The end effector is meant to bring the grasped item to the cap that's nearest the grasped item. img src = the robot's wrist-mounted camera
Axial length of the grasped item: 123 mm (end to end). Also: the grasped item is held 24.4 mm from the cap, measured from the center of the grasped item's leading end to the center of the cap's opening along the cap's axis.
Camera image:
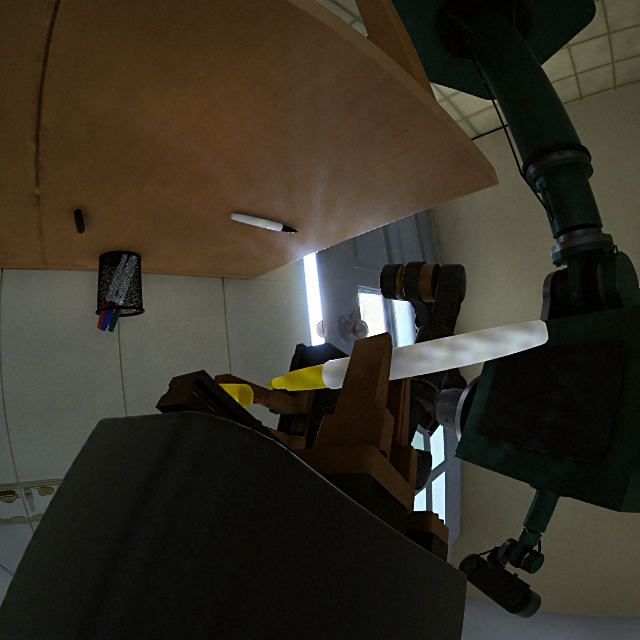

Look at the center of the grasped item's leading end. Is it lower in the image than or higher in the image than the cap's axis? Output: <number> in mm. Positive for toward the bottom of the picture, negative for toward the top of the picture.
-5.8

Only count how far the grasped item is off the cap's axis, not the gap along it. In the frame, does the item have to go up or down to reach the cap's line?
It has to go down in the frame.

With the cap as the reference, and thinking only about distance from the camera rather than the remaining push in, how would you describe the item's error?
Closer to the camera than the target

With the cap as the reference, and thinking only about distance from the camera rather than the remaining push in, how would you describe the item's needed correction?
Further from the camera

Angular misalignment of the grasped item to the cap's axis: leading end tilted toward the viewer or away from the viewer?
Away

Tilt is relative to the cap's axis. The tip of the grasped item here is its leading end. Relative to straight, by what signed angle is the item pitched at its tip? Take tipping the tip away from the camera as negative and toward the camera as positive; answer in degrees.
-3.5°

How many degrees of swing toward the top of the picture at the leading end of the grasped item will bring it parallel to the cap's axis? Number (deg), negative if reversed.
+5.5

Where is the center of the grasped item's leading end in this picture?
(266, 384)

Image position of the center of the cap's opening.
(245, 395)

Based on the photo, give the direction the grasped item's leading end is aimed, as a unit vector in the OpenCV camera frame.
[-0.83, 0.23, 0.52]

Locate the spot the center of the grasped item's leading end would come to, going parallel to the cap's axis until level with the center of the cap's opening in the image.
(231, 385)

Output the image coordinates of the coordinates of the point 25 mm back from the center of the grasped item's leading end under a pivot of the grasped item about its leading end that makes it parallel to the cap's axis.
(310, 384)
